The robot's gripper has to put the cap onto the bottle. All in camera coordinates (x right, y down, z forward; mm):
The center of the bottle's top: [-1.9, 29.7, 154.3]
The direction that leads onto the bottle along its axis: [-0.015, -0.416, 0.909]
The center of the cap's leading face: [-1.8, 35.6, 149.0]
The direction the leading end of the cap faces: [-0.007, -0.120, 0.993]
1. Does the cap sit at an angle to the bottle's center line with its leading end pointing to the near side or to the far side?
far side
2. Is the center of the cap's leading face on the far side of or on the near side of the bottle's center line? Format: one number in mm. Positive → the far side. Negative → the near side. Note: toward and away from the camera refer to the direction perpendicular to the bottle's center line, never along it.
+3
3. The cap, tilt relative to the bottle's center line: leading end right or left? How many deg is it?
0°
